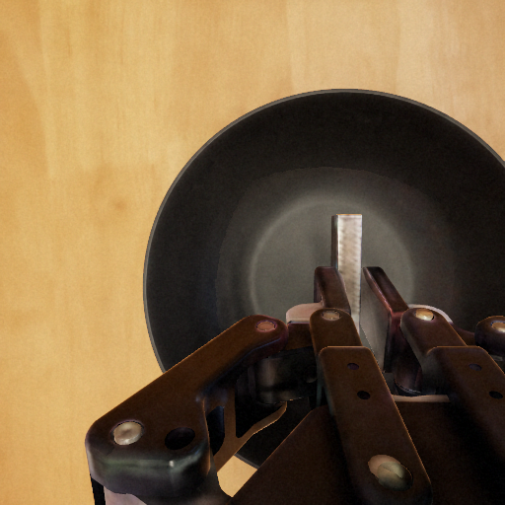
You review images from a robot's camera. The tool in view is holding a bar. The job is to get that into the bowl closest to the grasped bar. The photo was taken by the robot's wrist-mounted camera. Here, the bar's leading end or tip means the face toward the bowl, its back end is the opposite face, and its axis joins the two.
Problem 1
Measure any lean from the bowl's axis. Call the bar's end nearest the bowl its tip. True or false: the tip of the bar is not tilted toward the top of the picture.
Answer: False
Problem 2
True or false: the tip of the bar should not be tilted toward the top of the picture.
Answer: True
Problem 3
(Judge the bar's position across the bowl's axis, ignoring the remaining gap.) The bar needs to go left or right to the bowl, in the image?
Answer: Left
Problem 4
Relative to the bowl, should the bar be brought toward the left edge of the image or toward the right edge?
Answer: It should be brought toward the left edge.
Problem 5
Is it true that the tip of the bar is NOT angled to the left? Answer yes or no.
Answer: no
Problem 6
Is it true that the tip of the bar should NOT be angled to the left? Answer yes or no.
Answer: yes
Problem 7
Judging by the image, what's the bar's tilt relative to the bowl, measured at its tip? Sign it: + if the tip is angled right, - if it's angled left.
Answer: -7.3°
